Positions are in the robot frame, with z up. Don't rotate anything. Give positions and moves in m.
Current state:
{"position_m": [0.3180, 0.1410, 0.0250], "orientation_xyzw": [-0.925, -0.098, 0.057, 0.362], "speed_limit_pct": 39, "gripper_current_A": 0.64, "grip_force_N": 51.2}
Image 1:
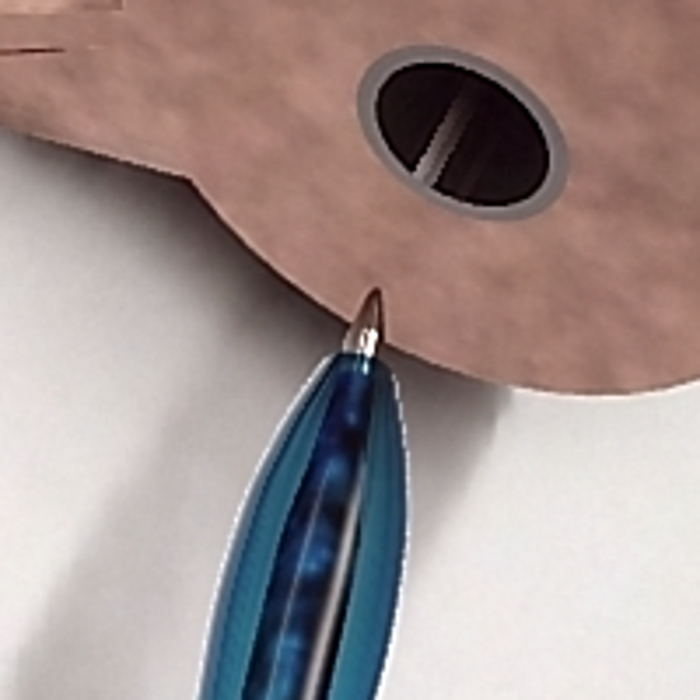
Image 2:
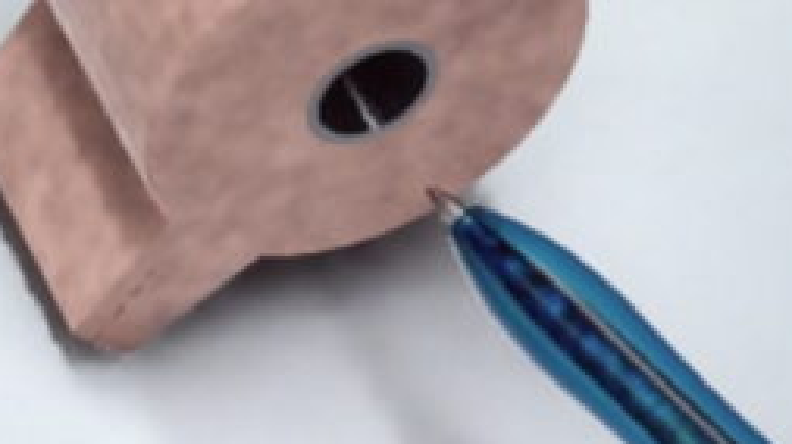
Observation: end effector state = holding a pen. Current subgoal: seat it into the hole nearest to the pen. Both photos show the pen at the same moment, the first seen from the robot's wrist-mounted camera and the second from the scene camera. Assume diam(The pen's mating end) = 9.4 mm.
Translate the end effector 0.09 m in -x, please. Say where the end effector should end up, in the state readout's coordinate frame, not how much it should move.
[0.2280, 0.1410, 0.0250]
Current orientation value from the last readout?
[-0.925, -0.098, 0.057, 0.362]
